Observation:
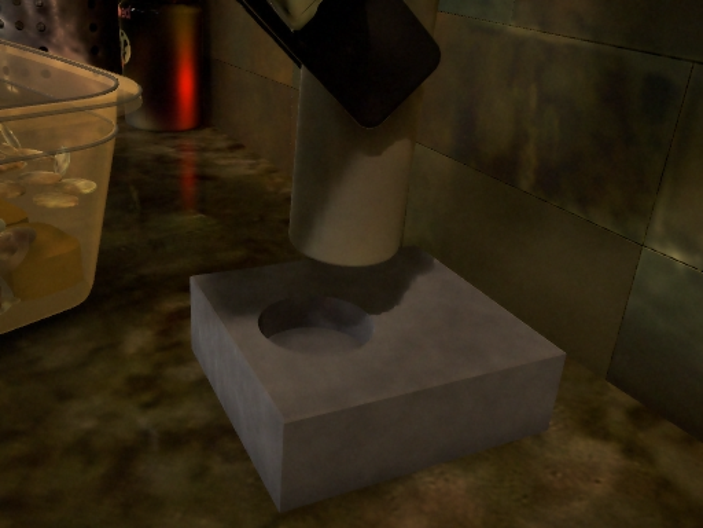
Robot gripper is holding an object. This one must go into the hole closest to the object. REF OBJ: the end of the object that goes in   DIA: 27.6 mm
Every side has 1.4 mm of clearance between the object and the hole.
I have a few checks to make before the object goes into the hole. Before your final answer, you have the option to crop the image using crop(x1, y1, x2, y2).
crop(190, 10, 550, 370)
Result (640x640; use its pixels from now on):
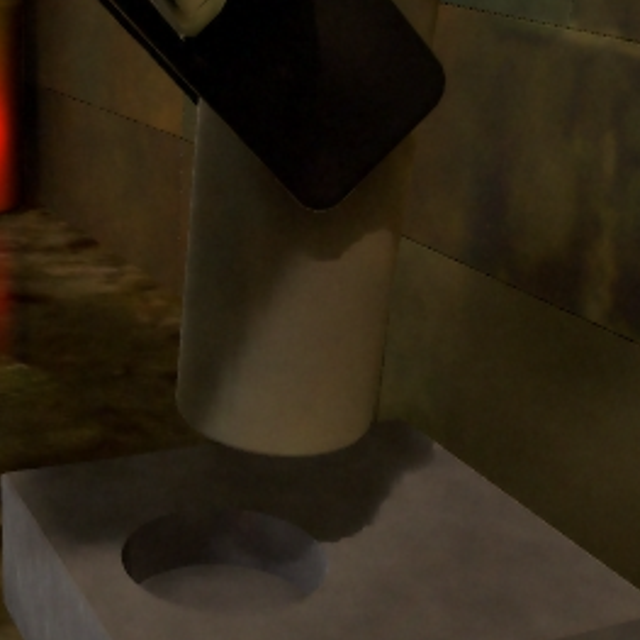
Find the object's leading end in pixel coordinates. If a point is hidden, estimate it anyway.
[273, 410]
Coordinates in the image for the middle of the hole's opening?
[225, 556]
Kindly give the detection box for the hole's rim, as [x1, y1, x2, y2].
[121, 508, 328, 613]
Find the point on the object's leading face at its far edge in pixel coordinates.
[275, 368]
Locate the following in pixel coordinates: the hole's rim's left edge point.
[121, 549]
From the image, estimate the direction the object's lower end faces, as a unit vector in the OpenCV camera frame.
[-0.11, 0.87, 0.48]
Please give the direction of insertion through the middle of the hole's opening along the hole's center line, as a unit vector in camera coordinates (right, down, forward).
[-0.08, 0.91, 0.42]
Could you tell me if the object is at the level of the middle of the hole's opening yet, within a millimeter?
no
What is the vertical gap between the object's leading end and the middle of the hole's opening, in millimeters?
22.4 mm
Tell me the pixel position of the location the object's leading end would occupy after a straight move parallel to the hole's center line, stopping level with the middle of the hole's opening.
[262, 550]
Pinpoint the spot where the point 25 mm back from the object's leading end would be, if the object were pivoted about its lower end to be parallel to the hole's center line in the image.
[287, 234]
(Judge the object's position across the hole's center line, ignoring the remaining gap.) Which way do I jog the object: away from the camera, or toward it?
toward
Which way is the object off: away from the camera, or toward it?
away
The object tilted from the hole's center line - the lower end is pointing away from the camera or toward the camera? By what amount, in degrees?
away, 4 deg
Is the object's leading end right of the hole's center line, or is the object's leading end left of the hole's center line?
right
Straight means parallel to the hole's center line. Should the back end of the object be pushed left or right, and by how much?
Left, 2°
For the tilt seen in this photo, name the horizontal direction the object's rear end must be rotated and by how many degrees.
Left, 2°
